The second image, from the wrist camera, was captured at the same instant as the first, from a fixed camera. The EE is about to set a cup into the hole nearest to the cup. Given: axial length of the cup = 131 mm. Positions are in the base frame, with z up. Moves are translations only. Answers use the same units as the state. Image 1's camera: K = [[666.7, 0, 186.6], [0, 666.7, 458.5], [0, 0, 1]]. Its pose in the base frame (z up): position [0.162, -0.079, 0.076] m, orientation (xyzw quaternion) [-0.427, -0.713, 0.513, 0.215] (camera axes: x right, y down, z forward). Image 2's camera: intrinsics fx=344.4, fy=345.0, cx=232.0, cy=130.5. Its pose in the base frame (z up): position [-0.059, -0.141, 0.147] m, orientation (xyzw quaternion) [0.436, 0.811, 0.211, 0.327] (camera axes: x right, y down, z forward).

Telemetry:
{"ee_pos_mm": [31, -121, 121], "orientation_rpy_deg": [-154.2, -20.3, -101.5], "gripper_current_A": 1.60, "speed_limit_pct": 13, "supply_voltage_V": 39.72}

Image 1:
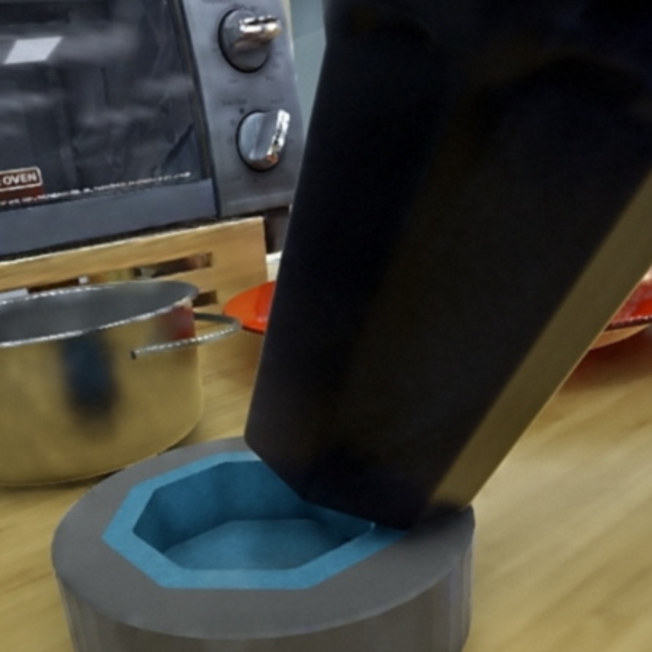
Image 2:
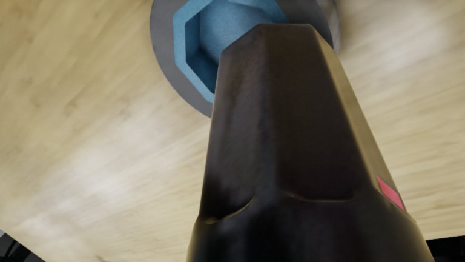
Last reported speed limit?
13%
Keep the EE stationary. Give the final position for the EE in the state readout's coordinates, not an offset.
[31, -121, 121]
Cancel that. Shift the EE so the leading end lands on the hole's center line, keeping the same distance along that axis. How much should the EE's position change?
[14, -19, 0]
